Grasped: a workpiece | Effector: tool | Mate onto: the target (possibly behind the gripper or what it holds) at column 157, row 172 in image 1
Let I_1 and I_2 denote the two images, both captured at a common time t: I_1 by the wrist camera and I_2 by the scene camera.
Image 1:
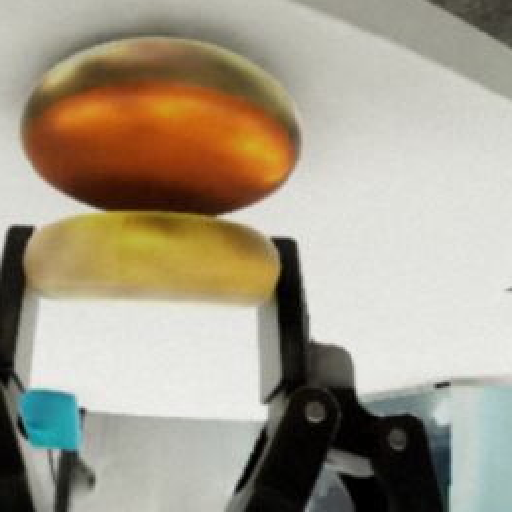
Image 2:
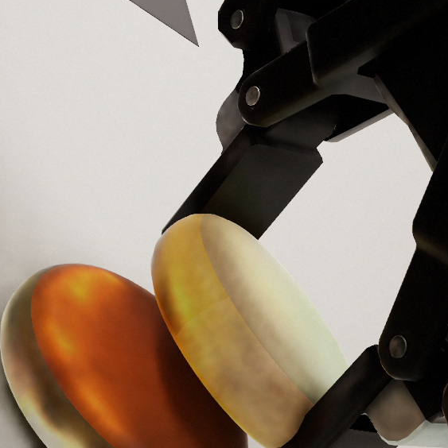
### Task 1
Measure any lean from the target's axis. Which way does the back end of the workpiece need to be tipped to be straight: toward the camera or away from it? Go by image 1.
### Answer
The back end needs to be tipped toward the camera.
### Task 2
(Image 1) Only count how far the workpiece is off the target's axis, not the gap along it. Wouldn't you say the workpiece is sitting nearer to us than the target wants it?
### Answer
No
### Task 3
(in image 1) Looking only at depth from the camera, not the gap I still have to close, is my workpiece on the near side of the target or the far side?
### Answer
It's on the far side.
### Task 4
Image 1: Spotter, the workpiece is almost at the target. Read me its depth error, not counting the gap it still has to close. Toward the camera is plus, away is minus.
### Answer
-17.0 mm
